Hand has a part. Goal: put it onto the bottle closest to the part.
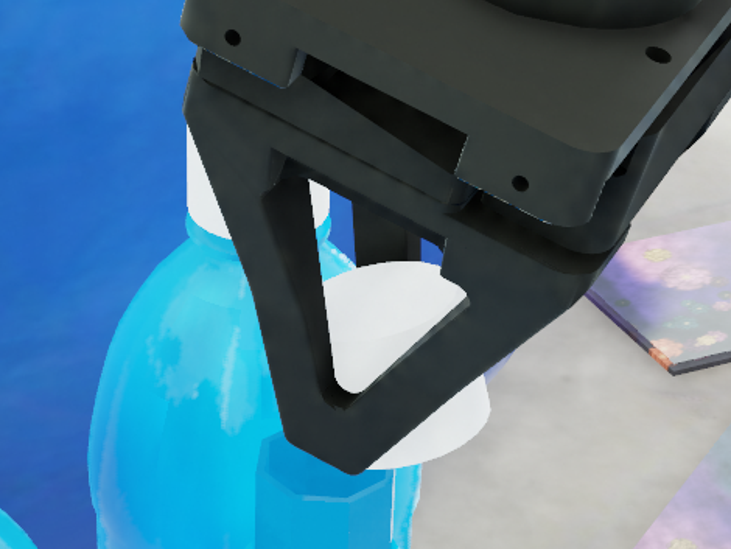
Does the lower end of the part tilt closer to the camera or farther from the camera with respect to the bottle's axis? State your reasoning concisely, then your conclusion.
If it were straight, the part would be seen about 55° from end-on
It's seen about 61° from end-on
Its top leans 61 - 55 = 6° farther from the camera, so its lower end points closer to the camera
Answer: Closer
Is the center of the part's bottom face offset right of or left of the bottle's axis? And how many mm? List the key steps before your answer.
Lower end at (403, 422), bottle at (326, 460)
Gap along the axis ≈ 6.7 mm
Pushed straight on, it lands at (401, 453)
Its miss has a component of 74.7 px right
Scale that way ≈ 5.75 px/mm
Offset = 74.7 / 5.75 = 13.0 mm
Answer: 13.0 mm right
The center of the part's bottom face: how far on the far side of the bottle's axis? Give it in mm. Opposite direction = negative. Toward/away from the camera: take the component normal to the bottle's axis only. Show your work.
Lower end at (403, 422), bottle at (326, 460)
Gap along the axis ≈ 6.7 mm
Pushed straight on, it lands at (401, 453)
Its miss has a component of 9.4 px farther from the camera
Scale that way ≈ 3.37 px/mm
Offset = 9.4 / 3.37 = 2.8 mm
Answer: 2.8
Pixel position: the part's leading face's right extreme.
(490, 407)
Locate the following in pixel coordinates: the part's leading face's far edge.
(405, 379)
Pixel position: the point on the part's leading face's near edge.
(400, 467)
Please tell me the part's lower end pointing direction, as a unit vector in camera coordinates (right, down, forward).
[0.19, 0.87, 0.46]
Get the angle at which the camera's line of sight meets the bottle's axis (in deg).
54
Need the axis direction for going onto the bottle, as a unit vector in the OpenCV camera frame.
[-0.05, 0.83, 0.55]
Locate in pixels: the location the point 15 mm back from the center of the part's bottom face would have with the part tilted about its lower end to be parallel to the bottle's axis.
(406, 350)
